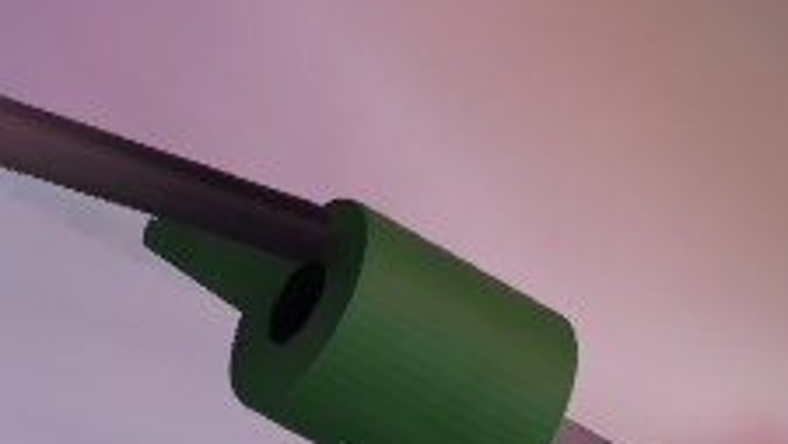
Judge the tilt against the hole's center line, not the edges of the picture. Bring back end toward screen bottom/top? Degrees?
Toward screen top, 9°
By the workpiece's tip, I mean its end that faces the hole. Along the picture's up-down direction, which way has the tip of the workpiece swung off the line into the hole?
Upward
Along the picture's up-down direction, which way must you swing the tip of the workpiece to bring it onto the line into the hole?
Downward
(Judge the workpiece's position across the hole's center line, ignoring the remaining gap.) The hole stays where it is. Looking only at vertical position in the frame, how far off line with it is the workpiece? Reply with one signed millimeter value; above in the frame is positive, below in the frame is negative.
+4.8 mm
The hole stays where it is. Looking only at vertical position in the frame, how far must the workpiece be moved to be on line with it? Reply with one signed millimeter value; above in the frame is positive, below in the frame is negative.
-4.8 mm
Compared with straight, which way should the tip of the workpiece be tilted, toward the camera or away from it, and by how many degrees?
Toward the camera, 12°
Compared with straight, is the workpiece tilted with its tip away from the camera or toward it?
It's tilted with its tip away from the camera.
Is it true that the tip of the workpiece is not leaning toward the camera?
Yes
